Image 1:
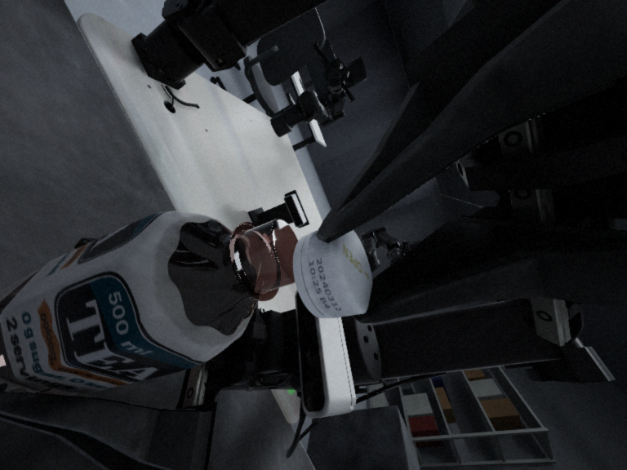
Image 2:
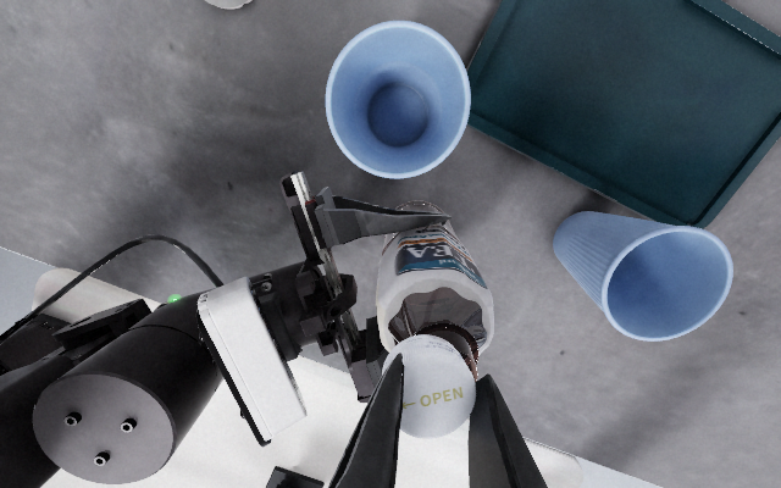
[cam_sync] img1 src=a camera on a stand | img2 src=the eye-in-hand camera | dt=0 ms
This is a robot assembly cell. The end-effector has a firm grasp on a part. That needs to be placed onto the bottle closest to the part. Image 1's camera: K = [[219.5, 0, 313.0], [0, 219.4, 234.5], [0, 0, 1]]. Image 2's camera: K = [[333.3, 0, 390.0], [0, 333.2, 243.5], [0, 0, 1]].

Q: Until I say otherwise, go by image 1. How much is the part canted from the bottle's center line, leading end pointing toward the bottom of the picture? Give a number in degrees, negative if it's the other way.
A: -2.0
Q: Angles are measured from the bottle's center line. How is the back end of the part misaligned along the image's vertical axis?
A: Tilted down
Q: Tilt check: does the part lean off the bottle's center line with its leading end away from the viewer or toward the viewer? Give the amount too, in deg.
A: 12.3° away
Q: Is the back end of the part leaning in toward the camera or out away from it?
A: toward
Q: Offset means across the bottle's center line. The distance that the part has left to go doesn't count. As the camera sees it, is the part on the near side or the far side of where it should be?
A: the far side
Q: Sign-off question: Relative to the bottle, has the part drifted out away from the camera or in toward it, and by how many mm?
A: Out away from the camera, 1.1 mm
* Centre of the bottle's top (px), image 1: [290, 249]
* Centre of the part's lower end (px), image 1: [318, 274]
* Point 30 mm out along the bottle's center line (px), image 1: [369, 221]
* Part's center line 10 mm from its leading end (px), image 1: [343, 268]
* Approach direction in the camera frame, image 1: [-0.91, 0.33, 0.27]
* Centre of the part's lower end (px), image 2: [422, 373]
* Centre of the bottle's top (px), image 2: [446, 376]
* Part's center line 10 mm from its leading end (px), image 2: [428, 389]
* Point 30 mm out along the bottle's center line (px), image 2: [460, 444]
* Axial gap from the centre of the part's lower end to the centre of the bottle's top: 7.0 mm
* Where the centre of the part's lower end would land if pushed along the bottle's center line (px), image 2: [421, 361]
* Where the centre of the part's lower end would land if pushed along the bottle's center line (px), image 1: [300, 279]
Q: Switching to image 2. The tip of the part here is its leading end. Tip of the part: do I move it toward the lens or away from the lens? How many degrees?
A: Toward the lens, 9.5°
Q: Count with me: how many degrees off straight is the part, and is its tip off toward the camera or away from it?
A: 9.5 degrees, away from the camera.
